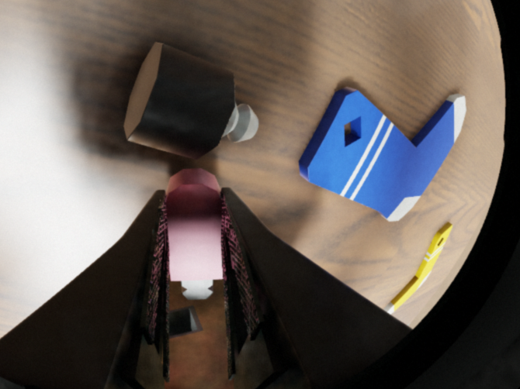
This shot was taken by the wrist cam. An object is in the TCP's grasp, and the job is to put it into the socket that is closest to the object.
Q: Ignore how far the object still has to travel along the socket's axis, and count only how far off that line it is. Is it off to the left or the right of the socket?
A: right

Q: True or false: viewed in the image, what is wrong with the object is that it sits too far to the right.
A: True

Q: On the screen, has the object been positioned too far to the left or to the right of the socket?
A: It has been positioned too far to the right.

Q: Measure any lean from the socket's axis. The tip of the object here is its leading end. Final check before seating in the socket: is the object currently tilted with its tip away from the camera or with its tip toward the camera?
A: It is tilted with its tip 2° toward the camera.

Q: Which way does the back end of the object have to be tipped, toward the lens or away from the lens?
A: Toward the lens

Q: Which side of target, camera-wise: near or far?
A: Far.

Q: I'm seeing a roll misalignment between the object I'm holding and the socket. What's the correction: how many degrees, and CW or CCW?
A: 16° CCW

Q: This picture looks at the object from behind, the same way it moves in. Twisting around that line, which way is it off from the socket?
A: Clockwise.
